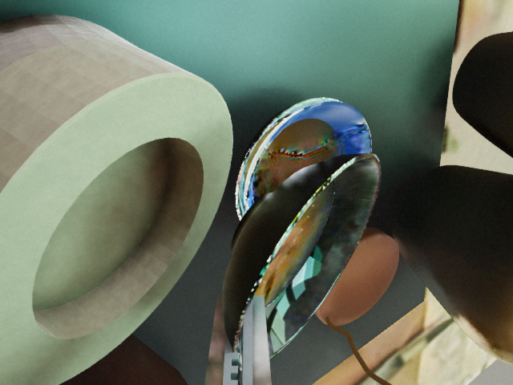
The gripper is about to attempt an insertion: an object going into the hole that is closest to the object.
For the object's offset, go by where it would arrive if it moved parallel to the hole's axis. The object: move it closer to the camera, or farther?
Closer

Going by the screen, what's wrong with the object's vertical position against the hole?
It's high

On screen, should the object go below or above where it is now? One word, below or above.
below

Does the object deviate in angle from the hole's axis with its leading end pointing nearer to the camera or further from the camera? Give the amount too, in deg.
Further, 8°

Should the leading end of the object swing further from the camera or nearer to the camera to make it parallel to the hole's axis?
Nearer
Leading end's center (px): (257, 226)
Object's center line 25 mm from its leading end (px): (311, 262)
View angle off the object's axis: 66°
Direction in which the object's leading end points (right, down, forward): [-0.76, -0.46, 0.45]
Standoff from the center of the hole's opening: 25 mm
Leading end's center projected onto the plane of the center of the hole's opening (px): (203, 195)
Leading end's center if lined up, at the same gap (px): (195, 280)
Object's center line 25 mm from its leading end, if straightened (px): (315, 260)
